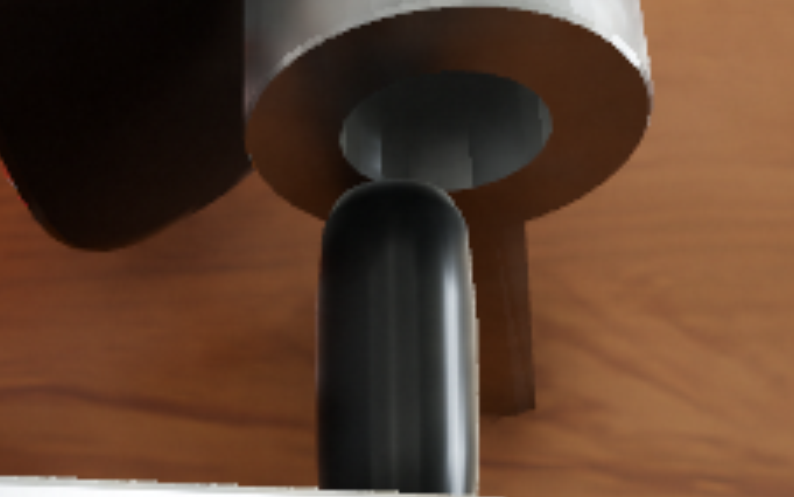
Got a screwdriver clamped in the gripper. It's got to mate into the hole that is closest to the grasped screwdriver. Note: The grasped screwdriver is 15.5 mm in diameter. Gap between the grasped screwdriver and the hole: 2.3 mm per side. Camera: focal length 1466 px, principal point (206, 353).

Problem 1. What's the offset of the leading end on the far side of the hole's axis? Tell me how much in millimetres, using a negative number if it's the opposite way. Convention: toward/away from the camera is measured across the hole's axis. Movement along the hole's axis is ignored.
+9
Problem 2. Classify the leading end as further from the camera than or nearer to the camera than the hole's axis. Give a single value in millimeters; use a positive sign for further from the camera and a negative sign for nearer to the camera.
+9
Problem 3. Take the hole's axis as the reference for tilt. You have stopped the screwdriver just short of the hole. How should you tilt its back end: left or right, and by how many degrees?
Right, 2°
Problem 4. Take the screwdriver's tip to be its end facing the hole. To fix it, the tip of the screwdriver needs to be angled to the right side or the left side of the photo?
It needs to be angled to the left side.
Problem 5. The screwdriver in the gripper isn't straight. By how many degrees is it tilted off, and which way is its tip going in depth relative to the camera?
2°, tip toward the camera
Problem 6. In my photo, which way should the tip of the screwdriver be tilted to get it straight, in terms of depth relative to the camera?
Away from the camera
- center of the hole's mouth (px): (444, 135)
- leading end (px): (393, 198)
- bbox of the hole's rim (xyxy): [339, 70, 552, 192]
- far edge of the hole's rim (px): (446, 191)
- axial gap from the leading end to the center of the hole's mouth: 1 mm
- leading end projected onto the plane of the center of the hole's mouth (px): (393, 188)
